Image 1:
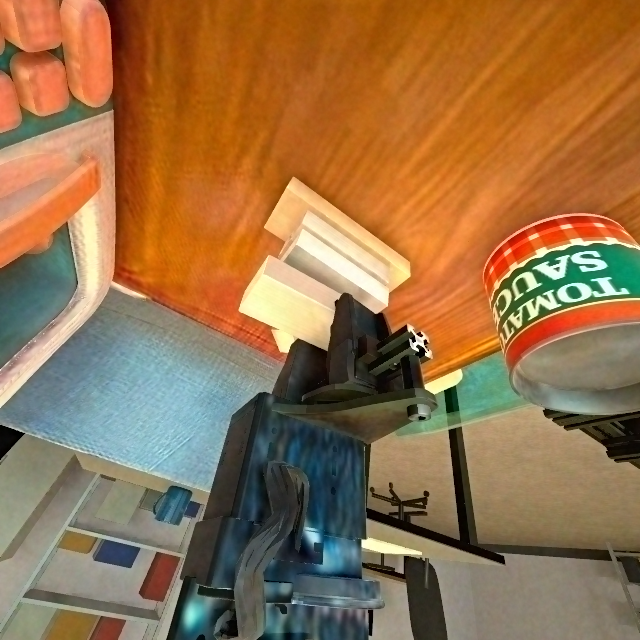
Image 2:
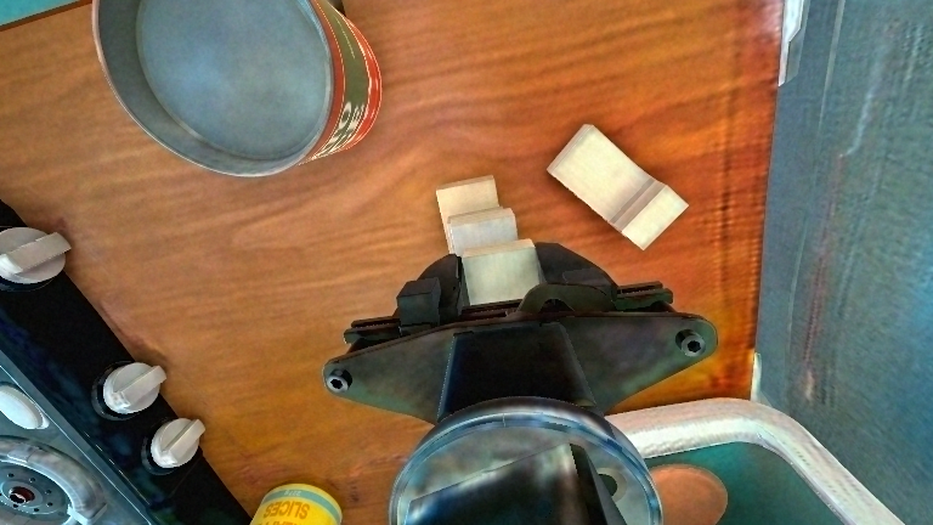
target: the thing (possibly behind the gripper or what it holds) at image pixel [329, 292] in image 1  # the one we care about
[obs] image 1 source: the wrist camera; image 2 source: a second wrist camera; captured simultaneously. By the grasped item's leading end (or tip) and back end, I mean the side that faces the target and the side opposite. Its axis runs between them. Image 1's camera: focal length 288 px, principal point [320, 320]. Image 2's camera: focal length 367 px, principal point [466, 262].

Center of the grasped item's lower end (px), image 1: [308, 300]
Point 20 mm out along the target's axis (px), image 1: [322, 318]
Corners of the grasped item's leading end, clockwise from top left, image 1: [269, 253], [370, 309], [337, 335], [244, 291]
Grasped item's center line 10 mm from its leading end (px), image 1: [306, 314]
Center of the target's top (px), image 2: [492, 282]
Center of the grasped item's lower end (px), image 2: [507, 306]
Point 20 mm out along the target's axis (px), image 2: [496, 302]
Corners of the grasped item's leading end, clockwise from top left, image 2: [463, 248], [531, 237], [547, 361], [485, 368]
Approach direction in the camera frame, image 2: [-0.01, -0.38, 0.93]
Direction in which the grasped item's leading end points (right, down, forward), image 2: [0.06, -0.29, 0.95]
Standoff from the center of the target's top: 9.8 mm
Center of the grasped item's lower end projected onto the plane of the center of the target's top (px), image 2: [504, 297]
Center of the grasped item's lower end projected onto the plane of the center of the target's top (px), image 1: [311, 288]
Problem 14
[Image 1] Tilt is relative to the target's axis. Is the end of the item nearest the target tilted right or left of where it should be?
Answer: left
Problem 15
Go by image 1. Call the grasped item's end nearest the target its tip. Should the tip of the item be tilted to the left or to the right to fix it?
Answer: The tip should be tilted to the right.
